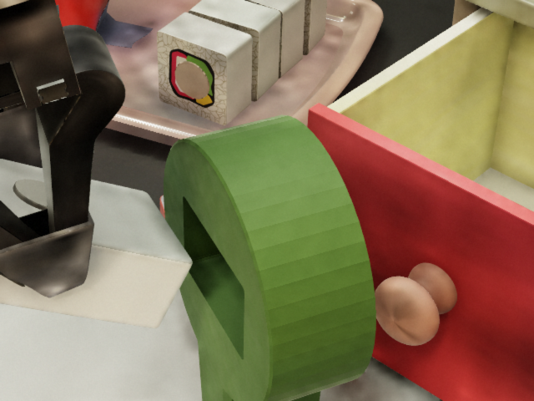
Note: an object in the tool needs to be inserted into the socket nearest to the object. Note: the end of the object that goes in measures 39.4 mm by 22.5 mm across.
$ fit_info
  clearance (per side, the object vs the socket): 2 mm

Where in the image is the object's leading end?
[155, 259]
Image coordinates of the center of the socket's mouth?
[212, 276]
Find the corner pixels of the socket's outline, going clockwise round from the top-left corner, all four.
[182, 194], [244, 289], [243, 362], [184, 264]
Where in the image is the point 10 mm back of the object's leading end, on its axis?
[124, 252]
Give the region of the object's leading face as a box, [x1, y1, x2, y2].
[119, 191, 196, 331]
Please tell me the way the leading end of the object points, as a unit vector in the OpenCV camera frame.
[0.82, 0.20, 0.54]
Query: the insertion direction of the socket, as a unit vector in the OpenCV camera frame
[0.91, -0.24, 0.34]
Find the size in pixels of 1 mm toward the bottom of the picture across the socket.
3.6
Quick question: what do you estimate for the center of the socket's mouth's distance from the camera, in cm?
35.1 cm
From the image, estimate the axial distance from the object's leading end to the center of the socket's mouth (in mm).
12 mm
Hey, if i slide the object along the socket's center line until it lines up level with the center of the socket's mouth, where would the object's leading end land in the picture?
[196, 247]
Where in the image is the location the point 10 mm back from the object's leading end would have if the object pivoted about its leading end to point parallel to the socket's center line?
[121, 268]
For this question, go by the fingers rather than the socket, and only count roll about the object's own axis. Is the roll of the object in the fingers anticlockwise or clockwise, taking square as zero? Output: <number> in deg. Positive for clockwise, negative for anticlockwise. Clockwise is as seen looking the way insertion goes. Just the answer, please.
-6
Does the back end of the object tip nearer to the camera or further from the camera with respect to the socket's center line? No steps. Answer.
nearer
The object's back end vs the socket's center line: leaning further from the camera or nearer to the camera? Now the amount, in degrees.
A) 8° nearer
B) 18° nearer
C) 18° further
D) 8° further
B
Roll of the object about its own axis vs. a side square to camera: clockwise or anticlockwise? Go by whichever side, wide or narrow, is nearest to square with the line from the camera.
clockwise
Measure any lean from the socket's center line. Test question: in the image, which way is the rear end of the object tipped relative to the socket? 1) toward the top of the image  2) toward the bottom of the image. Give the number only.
1
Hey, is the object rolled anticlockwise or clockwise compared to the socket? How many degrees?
anticlockwise, 5°
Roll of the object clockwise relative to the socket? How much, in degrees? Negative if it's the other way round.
-5
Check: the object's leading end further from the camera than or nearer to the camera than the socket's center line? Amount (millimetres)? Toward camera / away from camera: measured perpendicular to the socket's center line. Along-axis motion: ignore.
further, 8 mm
